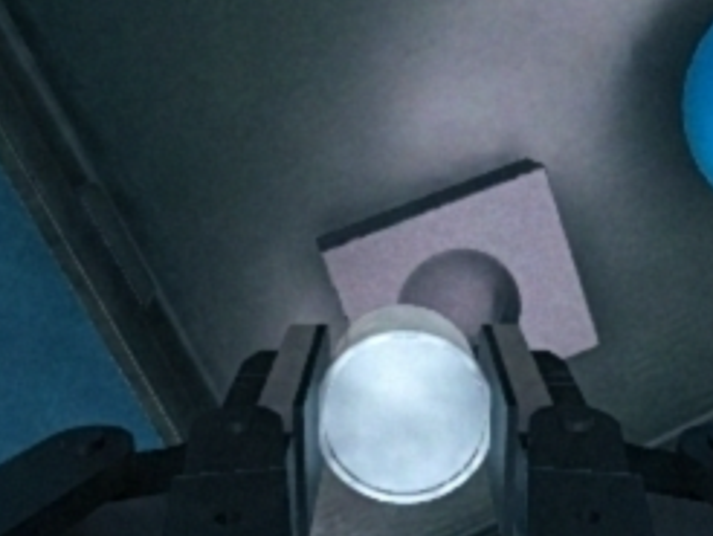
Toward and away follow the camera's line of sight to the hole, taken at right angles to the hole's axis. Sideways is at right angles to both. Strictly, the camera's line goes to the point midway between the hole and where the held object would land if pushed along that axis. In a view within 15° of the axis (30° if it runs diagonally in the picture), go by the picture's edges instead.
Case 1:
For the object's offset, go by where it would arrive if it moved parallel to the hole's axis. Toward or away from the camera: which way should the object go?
Away from the camera

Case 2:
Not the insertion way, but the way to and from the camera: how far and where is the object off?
19 mm too close to the camera

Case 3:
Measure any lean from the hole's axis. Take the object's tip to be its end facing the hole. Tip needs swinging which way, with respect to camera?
Toward the camera.

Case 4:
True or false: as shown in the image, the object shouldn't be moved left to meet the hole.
True

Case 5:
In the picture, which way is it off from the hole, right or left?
left

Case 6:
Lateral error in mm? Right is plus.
-18 mm

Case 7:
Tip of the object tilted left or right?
Right

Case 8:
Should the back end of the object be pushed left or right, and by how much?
Right, 6°

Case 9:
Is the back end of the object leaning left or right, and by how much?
Left, 6°
